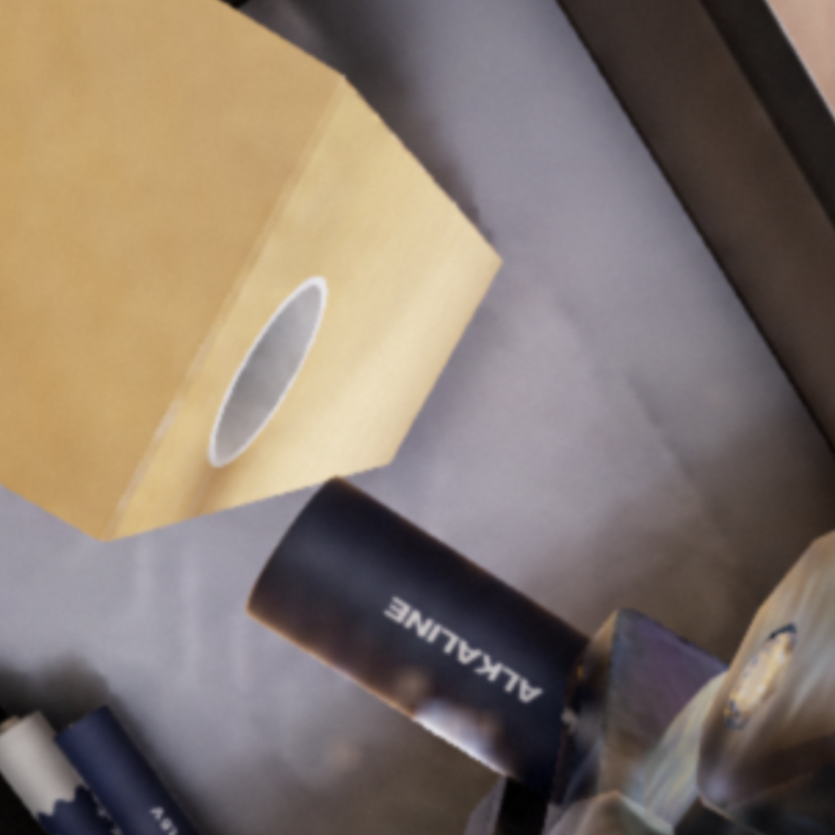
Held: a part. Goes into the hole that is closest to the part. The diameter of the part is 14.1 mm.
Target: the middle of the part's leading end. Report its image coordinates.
(290, 543)

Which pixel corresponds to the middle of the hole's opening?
(269, 373)

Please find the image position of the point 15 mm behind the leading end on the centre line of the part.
(440, 638)

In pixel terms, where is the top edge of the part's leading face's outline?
(335, 472)

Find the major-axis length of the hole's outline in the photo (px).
198

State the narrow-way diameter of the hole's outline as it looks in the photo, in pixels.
49

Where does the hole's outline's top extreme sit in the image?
(320, 288)

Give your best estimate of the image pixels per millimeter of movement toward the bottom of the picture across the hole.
12.0

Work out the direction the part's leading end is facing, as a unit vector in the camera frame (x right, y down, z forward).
[-0.84, -0.54, -0.11]

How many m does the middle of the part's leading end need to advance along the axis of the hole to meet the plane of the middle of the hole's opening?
0.008 m

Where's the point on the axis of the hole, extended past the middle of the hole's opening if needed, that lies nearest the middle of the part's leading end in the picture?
(357, 425)

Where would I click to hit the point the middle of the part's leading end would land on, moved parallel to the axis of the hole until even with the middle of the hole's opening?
(202, 492)

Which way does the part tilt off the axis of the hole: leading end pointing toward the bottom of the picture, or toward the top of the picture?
up

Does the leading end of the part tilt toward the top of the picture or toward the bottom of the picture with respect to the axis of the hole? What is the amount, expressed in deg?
2° up

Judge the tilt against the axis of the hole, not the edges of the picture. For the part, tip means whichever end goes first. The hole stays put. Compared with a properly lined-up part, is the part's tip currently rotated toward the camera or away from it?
The tip is rotated 2° toward the camera.

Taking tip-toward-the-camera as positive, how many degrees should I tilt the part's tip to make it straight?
-2 degrees
